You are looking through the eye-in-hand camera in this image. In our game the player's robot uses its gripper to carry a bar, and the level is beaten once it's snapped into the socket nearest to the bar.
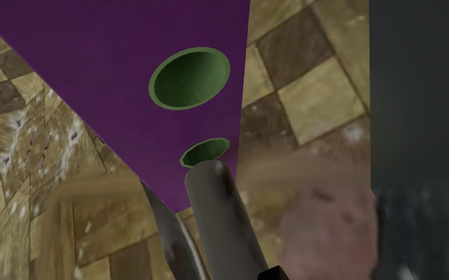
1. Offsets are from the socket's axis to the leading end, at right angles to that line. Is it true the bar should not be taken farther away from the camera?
Yes
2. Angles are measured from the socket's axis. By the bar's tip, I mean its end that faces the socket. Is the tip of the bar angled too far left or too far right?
Too far right
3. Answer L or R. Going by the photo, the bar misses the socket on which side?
L
